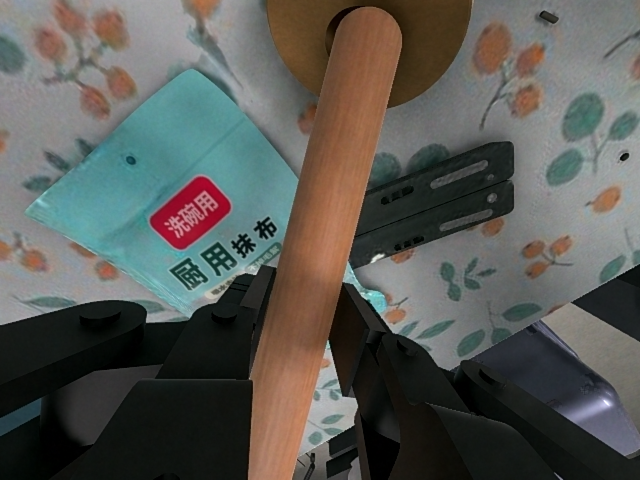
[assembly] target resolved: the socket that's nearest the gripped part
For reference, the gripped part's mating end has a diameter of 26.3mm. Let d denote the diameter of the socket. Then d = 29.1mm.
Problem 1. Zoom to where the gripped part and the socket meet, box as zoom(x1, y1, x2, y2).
zoom(220, 0, 530, 310)
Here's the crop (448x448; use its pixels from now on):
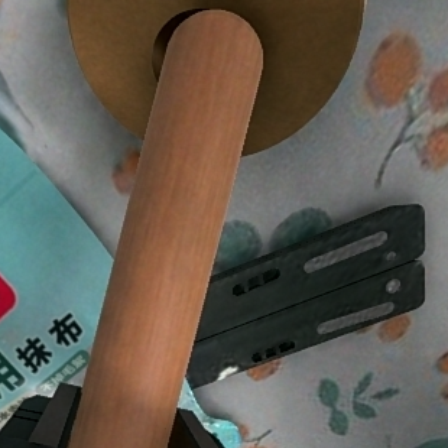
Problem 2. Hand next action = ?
Swing the gripped part's tail end 5° to the near side, pivoting on its leading end. Shift the gripped part 3.3 mm left and 6.4 mm to the far side. Then push it straight in.
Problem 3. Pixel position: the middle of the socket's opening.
(200, 67)
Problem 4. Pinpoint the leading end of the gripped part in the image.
(215, 55)
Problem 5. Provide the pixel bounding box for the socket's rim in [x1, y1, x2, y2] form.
[151, 8, 252, 110]
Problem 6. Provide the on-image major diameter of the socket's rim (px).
103
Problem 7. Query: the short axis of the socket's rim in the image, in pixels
99
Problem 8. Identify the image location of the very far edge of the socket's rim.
(191, 109)
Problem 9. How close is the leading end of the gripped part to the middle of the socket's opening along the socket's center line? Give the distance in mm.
2.3 mm
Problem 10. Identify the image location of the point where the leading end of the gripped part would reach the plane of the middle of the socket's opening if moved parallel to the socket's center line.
(217, 47)
